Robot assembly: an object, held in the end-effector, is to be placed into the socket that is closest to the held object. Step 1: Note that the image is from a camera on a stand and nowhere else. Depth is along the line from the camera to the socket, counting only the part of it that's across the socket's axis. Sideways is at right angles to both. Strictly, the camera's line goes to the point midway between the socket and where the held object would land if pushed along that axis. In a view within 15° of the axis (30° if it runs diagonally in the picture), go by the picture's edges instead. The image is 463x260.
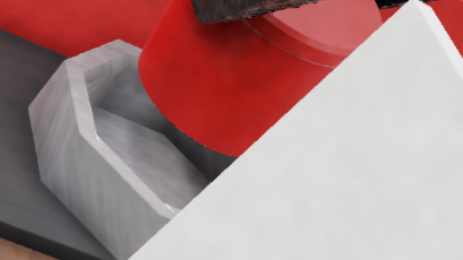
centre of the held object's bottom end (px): [205, 98]
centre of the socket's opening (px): [183, 140]
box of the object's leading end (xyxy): [137, 41, 273, 158]
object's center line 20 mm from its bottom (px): [260, 29]
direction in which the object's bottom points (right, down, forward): [-0.50, 0.69, 0.52]
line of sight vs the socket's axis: 62°
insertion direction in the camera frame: [-0.54, 0.69, 0.48]
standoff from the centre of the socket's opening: 10.3 mm
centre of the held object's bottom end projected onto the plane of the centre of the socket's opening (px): [177, 133]
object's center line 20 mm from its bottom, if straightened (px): [263, 28]
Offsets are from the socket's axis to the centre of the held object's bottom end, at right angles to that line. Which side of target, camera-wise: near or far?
Far.
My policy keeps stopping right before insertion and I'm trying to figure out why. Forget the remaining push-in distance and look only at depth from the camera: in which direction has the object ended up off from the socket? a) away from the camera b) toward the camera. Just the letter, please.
a
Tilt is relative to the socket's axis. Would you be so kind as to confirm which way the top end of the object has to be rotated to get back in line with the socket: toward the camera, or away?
Away
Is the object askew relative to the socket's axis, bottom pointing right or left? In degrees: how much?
right, 1°
